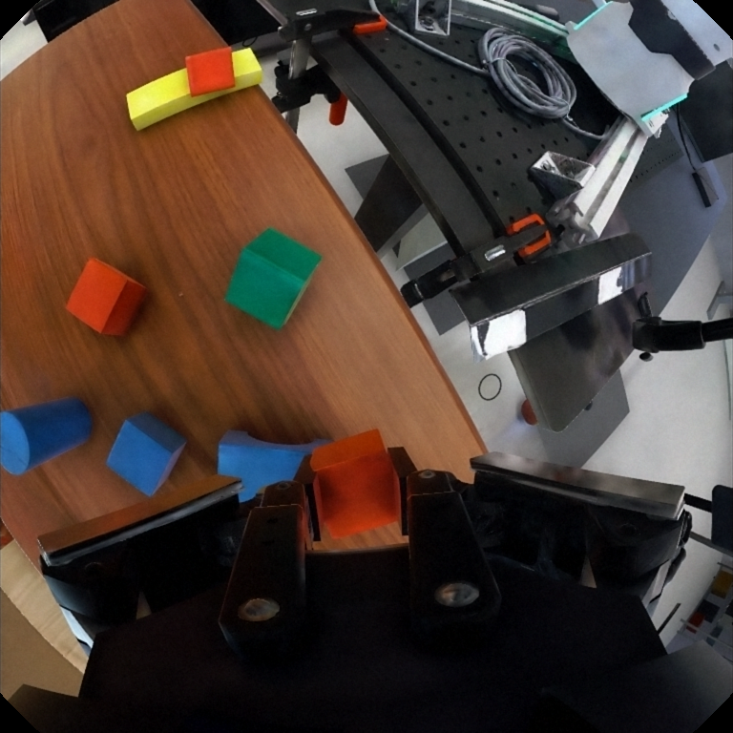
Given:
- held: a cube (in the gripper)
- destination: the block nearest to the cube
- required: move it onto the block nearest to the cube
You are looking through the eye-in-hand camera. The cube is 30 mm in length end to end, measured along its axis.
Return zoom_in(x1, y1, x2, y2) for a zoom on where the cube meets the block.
zoom_in(120, 180, 560, 620)
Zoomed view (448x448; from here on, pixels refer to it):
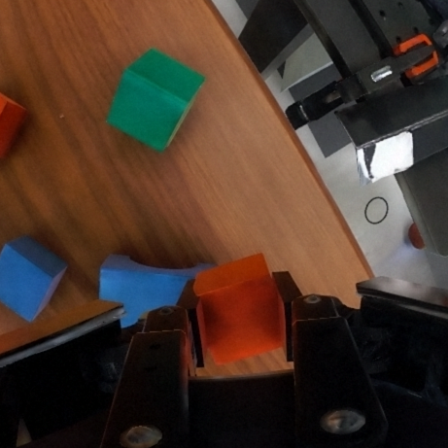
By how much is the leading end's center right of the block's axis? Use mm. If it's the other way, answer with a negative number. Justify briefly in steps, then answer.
Leading end at (240, 292), block at (162, 303)
Gap along the axis ≈ 16.2 mm
Pushed straight on, it lands at (232, 281)
Its miss has a component of 74.5 px right
Scale that way ≈ 2.13 px/mm
Offset = 74.5 / 2.13 = 35.0 mm
Answer: 35.0
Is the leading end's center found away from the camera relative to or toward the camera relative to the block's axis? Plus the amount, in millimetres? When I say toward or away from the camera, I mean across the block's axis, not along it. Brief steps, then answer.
Leading end at (240, 292), block at (162, 303)
Gap along the axis ≈ 16.2 mm
Pushed straight on, it lands at (232, 281)
Its miss has a component of 3.2 px toward the camera
Scale that way ≈ 2.0 px/mm
Offset = 3.2 / 2.0 = 1.6 mm
Answer: toward, 1.6 mm
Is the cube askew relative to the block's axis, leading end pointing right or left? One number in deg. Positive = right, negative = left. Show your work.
Leading end at (240, 292)
30 mm back along its center line: (241, 321)
If it were straight, that would be at (258, 319)
The difference has a component of 16.5 px left
At about 2.88 px/mm, that's 16.5 / 2.88 = 5.7 mm
Its rear end leans asin(5.7 / 30) = 11° that way, so its leading end points right
Answer: 11
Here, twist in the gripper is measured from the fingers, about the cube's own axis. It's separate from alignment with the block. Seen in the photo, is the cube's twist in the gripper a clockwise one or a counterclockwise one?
It's a counterclockwise twist.
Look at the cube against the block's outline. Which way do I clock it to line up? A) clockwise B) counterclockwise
A
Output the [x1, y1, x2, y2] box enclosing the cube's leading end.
[196, 251, 282, 330]
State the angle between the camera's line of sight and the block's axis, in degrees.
21 deg
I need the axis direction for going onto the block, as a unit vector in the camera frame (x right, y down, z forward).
[-0.24, -0.03, 0.97]
